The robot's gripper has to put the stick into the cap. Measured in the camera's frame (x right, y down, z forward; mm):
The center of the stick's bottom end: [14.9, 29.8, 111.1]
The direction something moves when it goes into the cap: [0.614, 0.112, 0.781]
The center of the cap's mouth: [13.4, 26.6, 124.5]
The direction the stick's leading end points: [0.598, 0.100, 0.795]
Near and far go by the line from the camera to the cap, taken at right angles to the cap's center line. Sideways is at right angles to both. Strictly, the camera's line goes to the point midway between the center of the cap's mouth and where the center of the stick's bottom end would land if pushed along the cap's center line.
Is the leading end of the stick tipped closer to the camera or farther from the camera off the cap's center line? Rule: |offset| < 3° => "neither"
neither

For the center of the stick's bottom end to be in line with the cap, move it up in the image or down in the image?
up

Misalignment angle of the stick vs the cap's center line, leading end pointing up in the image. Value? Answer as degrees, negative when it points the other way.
1

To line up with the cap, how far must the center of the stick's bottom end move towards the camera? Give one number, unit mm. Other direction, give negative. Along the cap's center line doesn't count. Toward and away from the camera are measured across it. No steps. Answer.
-8.1
